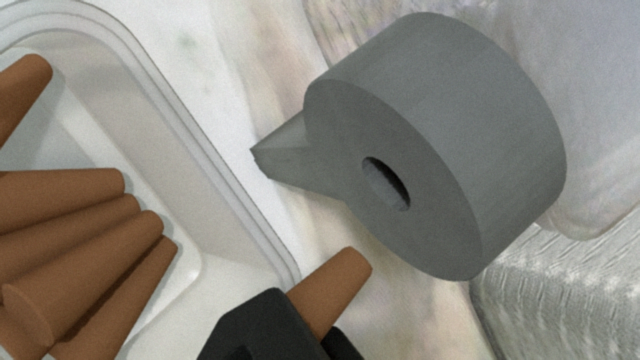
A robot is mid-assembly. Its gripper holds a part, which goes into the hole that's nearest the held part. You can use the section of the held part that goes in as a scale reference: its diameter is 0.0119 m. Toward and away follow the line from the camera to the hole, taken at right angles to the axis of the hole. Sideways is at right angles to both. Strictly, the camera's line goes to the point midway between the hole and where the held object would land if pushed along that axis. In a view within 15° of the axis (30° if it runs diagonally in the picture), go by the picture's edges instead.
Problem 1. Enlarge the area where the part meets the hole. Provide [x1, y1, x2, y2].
[260, 100, 500, 340]
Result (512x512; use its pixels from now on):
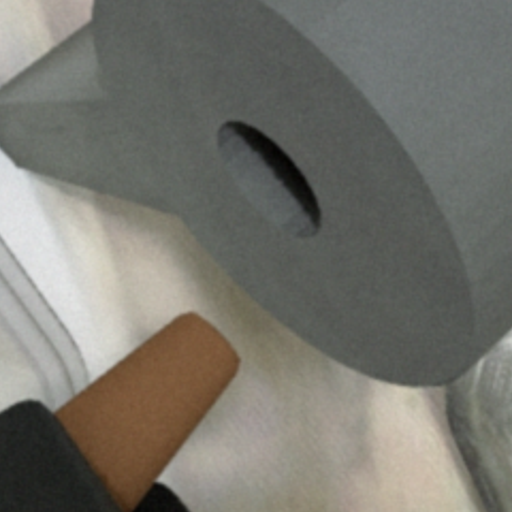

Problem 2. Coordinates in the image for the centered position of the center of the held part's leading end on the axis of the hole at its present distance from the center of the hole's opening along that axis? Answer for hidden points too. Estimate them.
x=165, y=265

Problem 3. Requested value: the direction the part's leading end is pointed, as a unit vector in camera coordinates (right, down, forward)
[0.71, -0.69, 0.16]

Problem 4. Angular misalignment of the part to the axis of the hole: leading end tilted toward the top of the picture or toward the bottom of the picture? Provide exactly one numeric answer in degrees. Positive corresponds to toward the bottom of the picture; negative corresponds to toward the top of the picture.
-5

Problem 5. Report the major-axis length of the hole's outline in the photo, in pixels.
145

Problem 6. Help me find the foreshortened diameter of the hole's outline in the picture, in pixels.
59

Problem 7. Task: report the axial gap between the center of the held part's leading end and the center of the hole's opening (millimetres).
13.9

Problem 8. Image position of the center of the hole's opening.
x=268, y=180

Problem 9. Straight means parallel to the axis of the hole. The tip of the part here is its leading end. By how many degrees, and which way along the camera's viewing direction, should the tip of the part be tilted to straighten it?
12° away from the camera

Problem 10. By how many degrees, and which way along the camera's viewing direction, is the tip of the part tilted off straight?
12° toward the camera

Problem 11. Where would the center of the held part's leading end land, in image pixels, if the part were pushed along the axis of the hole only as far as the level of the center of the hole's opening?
x=318, y=247

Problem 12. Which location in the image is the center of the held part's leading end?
x=217, y=334

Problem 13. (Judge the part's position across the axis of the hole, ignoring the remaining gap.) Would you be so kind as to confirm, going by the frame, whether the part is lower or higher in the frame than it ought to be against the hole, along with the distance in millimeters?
Lower, 8.2 mm

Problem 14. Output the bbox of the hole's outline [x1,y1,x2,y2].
[217, 120, 320, 238]
